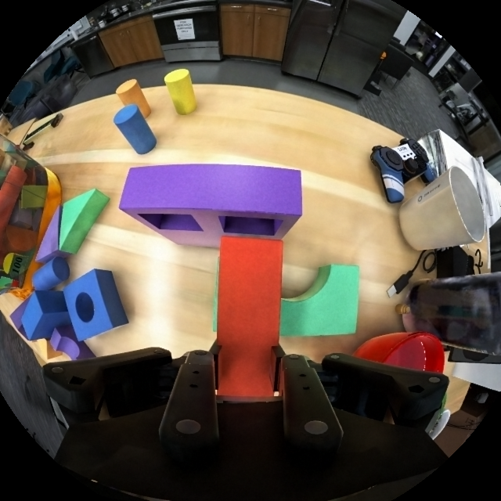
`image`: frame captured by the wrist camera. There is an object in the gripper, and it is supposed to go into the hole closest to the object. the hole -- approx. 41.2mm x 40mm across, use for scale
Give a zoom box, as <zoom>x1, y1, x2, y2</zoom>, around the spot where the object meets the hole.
<zoom>90, 150, 400, 460</zoom>
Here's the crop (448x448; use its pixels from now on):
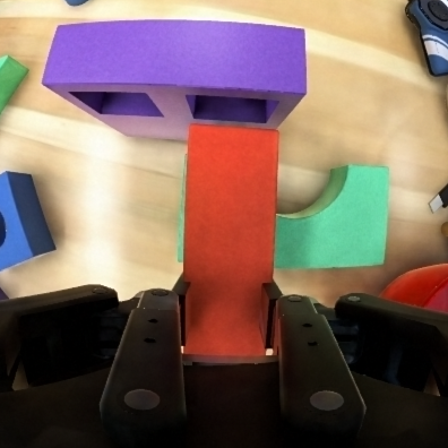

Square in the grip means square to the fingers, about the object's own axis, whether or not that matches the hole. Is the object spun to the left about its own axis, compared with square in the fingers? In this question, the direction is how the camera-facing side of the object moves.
no

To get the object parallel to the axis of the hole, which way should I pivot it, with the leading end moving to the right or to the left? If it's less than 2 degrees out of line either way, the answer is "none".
none

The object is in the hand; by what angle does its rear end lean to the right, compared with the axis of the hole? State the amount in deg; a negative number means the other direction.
+1

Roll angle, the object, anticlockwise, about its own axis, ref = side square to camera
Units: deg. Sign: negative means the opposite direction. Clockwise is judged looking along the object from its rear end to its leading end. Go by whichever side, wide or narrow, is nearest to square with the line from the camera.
-7

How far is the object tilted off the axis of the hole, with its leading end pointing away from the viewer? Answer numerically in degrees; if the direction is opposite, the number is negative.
-1

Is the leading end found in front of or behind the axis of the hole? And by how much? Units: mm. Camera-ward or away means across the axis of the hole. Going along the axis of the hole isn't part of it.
in front, 3.1 mm

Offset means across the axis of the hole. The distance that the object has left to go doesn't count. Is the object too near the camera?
Yes

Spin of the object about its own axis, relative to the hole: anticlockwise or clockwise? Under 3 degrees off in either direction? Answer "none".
clockwise
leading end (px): (229, 133)
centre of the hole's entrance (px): (230, 110)
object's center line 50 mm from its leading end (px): (223, 242)
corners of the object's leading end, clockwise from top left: (188, 122), (279, 129), (259, 142), (189, 137)
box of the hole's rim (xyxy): [183, 94, 280, 123]
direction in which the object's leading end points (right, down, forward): [0.05, -0.99, 0.14]
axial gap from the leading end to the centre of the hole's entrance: 11.8 mm
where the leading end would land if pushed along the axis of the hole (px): (230, 108)
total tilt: 1 degree
